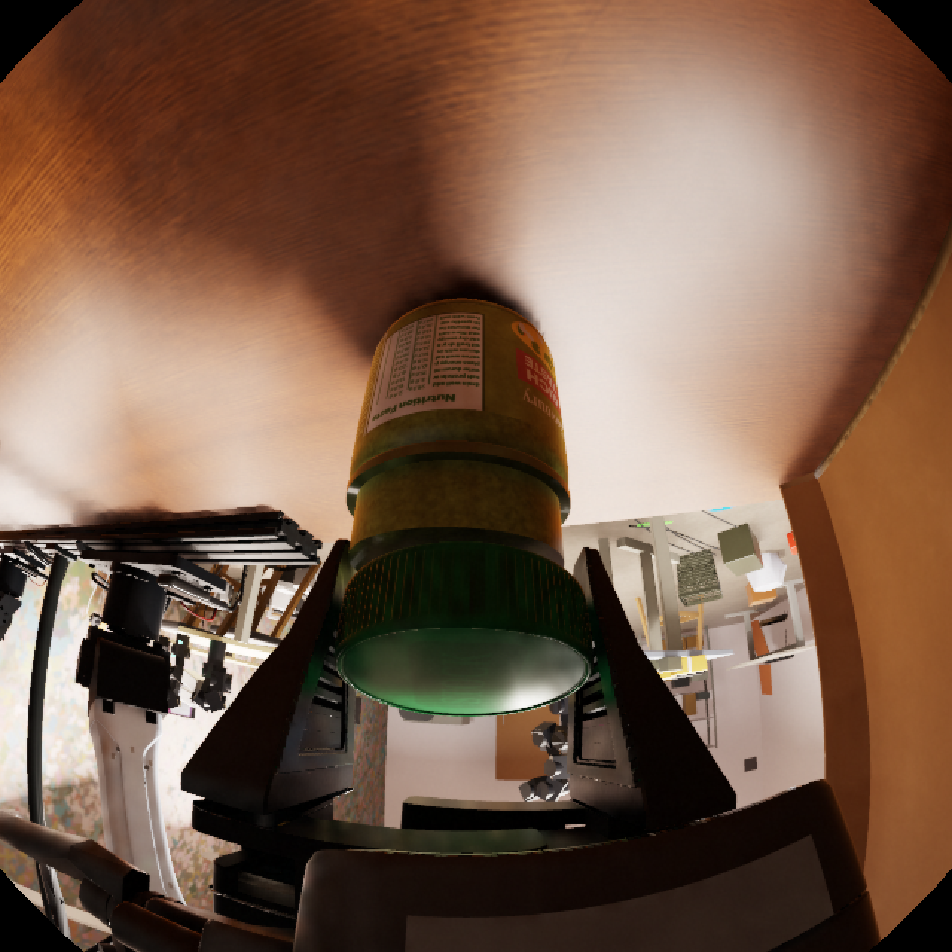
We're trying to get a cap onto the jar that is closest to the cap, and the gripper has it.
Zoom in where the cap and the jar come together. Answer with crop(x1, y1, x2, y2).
crop(260, 390, 670, 800)
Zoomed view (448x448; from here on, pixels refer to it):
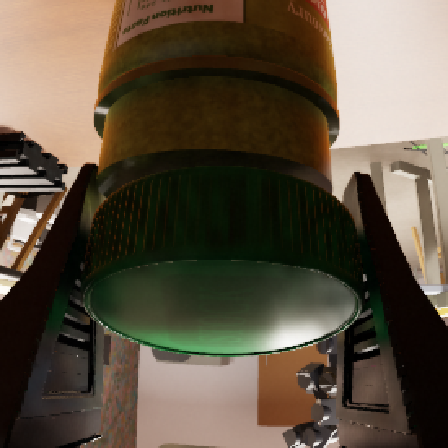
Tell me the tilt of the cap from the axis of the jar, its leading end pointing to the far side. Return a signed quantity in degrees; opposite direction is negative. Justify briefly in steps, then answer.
If it were straight, the cap would be seen about 78° from end-on
It's seen about 61° from end-on
Its back end leans 78 - 61 = 17° to the near side, so its leading end points to the far side
Answer: +17
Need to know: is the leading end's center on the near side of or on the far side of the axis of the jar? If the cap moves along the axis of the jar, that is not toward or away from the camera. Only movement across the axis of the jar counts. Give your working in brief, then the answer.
Leading end at (223, 247), jar at (214, 197)
Gap along the axis ≈ 12.0 mm
Pushed straight on, it lands at (224, 203)
Its miss has a component of 5.4 px to the far side
Scale that way ≈ 1.15 px/mm
Offset = 5.4 / 1.15 = 4.7 mm
Answer: far side
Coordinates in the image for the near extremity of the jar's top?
(214, 150)
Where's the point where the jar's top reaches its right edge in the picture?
(332, 199)
